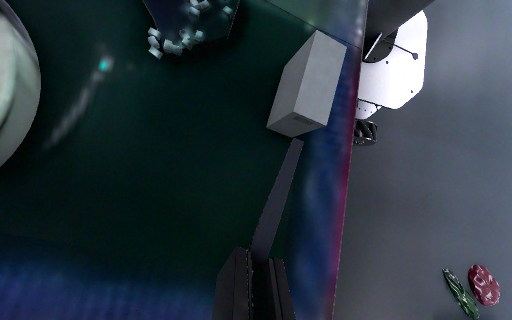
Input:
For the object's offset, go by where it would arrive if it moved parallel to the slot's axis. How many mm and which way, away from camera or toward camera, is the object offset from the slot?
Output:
3 mm away from the camera.
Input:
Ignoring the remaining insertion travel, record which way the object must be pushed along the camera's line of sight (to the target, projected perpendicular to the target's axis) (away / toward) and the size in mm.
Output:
Toward, 3 mm
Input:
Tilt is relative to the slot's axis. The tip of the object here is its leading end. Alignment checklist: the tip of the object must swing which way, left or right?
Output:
left
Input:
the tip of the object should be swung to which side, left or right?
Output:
left
